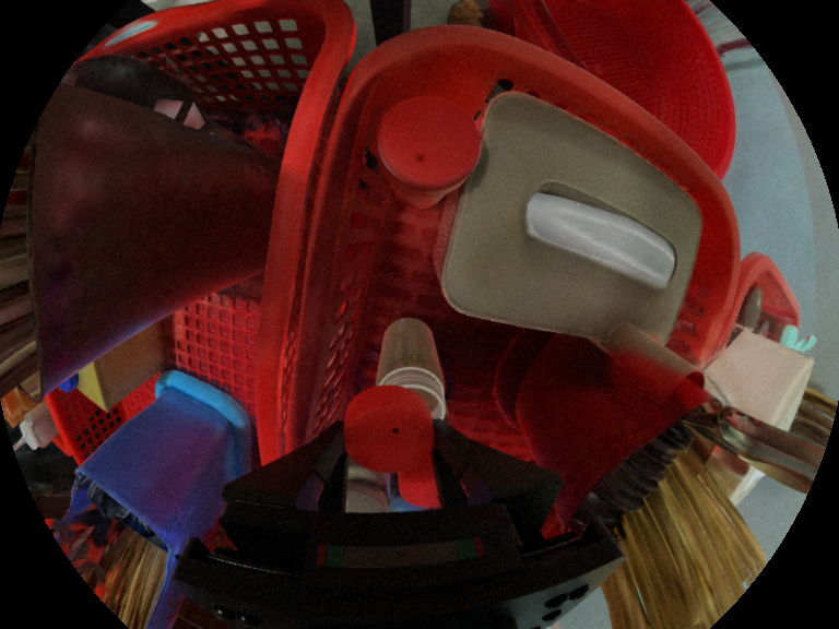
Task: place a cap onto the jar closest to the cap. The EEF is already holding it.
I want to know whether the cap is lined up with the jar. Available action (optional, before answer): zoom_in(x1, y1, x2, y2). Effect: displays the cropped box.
zoom_in(290, 310, 480, 500)
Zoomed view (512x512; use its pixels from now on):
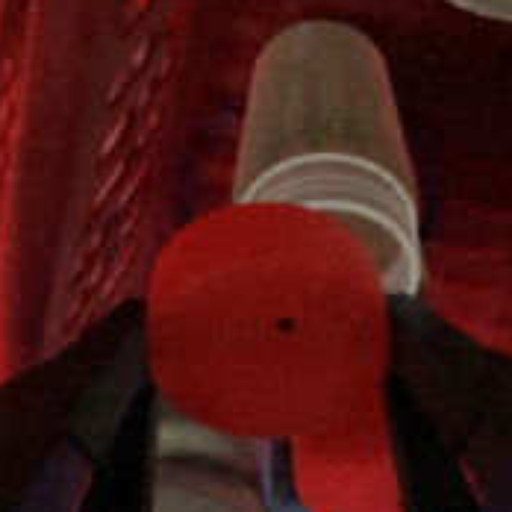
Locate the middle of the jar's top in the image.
x=327, y=280
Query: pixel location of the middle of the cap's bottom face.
x=266, y=300
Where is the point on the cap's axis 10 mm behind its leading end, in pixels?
x=267, y=334
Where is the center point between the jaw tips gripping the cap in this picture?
x=267, y=326
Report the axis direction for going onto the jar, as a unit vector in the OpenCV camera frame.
[-0.05, -0.30, 0.95]
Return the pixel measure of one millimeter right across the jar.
5.4
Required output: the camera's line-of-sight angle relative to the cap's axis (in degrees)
37.5
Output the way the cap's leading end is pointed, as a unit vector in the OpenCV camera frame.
[-0.12, -0.29, 0.95]
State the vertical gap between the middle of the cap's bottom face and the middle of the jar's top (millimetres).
4.0
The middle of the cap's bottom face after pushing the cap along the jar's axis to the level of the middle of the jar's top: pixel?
x=267, y=287
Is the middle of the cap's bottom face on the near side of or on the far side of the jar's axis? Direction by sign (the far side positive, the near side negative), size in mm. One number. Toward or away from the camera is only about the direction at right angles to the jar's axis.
1.9
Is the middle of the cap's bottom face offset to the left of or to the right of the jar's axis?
left
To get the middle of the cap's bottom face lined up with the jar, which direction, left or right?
right
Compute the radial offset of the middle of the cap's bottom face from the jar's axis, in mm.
11.4
